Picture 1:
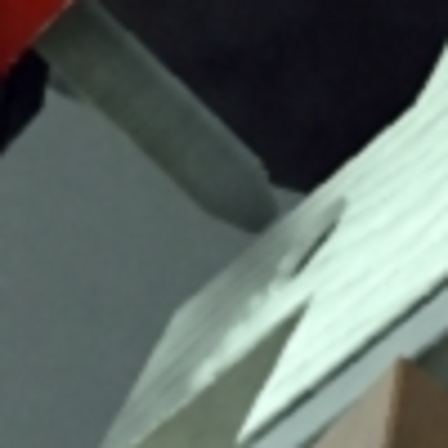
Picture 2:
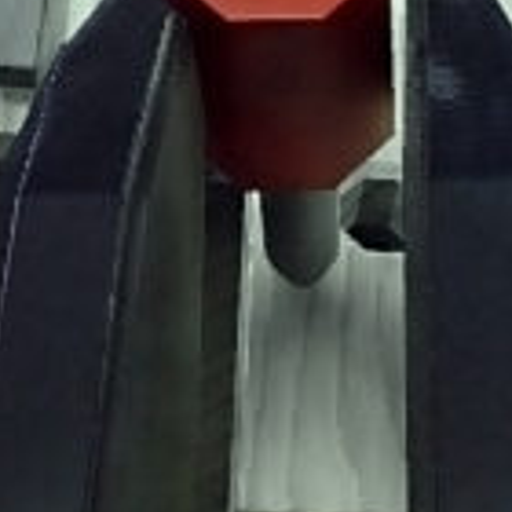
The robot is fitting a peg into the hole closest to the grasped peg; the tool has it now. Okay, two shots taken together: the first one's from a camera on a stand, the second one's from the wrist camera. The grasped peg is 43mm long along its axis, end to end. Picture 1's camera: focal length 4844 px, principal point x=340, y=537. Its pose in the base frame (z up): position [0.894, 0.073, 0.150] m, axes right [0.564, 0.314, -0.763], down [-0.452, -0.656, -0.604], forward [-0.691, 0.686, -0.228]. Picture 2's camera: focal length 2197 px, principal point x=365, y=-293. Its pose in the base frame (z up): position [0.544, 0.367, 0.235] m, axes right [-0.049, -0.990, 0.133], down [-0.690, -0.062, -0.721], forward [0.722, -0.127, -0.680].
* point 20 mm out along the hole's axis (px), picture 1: x=105, y=80
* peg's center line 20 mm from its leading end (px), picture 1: x=84, y=43
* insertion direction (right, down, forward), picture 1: [0.76, 0.60, 0.23]
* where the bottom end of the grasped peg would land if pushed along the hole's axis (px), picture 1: x=284, y=235
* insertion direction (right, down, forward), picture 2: [-0.13, 0.72, 0.68]
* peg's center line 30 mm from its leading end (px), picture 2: x=286, y=46
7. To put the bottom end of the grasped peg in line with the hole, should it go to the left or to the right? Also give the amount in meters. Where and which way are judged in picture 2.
right, 0.005 m
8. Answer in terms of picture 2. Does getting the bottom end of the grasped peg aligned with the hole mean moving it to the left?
no
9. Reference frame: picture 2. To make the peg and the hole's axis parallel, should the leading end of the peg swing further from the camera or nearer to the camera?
nearer
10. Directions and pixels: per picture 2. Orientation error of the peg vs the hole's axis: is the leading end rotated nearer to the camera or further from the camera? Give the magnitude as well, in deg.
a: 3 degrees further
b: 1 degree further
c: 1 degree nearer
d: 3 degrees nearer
a
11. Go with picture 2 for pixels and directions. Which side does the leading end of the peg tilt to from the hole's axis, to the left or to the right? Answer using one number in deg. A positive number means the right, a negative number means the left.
8
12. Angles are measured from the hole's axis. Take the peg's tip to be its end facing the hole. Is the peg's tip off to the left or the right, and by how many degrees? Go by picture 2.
The right, 8°
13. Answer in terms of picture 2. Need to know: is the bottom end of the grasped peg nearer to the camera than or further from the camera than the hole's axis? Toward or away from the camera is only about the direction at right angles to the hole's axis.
nearer
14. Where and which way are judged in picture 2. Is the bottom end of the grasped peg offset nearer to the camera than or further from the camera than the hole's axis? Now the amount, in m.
nearer, 0.009 m
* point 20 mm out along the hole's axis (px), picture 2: x=420, y=60
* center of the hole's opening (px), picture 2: x=384, y=208
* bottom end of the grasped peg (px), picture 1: x=269, y=222
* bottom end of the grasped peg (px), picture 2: x=304, y=272
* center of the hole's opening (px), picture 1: x=308, y=244
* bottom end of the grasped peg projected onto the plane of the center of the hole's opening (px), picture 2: x=302, y=283
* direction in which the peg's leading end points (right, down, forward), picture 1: [0.72, 0.69, 0.11]
